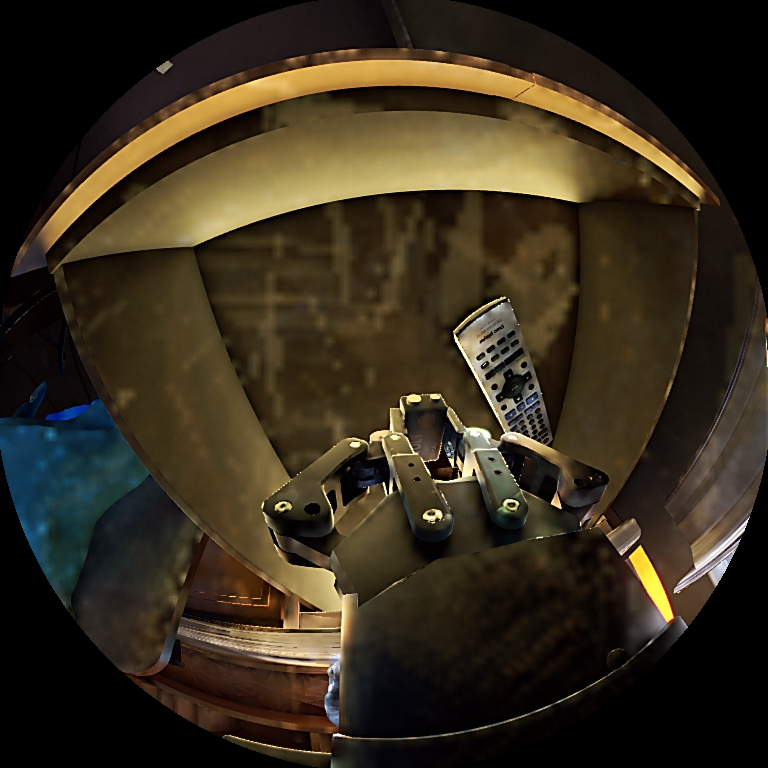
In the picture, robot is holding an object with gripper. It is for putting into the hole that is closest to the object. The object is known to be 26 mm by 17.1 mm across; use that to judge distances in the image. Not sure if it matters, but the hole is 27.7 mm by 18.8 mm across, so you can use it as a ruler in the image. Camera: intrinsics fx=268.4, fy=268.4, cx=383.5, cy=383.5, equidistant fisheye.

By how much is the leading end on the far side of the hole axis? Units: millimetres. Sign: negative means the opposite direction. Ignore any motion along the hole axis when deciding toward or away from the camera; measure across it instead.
1
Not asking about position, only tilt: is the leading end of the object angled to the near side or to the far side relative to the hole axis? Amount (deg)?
3° to the far side
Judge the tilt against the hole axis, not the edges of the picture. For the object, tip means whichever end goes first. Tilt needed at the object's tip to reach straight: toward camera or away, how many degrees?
Toward, 3°
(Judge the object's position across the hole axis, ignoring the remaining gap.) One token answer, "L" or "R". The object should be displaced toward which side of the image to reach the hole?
R
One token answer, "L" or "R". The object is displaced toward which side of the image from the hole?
L
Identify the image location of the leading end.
(417, 454)
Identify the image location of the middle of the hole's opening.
(439, 477)
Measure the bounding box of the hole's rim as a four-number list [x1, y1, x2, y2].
[418, 466, 461, 489]
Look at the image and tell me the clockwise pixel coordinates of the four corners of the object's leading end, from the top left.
(397, 448), (431, 444), (438, 460), (401, 465)
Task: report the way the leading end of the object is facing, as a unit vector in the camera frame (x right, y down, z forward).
[-0.01, 0.85, 0.52]
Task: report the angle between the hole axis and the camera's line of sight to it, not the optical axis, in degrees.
43
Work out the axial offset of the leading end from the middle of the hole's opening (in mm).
19
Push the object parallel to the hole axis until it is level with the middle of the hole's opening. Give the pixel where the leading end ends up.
(414, 472)
